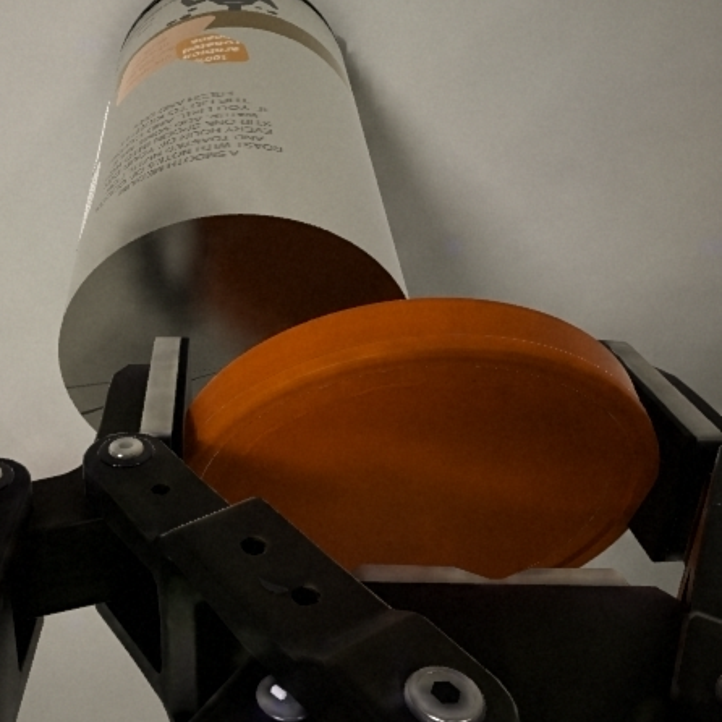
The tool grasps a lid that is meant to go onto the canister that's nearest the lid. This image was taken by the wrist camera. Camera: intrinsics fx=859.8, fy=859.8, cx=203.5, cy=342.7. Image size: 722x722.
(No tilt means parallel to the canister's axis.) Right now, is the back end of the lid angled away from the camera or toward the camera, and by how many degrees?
Away from the camera, 5 degrees

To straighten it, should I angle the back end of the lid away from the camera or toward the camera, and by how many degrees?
Toward the camera, 5 degrees

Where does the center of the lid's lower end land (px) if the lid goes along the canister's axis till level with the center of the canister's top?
(372, 339)

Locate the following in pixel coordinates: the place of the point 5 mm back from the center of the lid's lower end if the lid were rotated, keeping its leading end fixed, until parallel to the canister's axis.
(403, 485)

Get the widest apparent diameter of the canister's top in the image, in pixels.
361 px

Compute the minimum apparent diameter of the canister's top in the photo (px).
267 px

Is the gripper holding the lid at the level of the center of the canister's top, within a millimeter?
no

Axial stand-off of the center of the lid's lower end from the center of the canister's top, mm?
31.8 mm

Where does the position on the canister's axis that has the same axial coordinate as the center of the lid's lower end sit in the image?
(240, 489)

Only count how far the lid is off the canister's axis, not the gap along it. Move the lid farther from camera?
Yes

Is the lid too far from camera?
No

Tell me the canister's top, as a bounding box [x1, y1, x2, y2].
[57, 214, 418, 481]

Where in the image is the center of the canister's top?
(237, 366)

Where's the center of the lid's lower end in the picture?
(398, 462)

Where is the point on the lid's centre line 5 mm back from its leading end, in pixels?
(403, 486)

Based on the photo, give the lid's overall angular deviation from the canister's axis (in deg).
5°
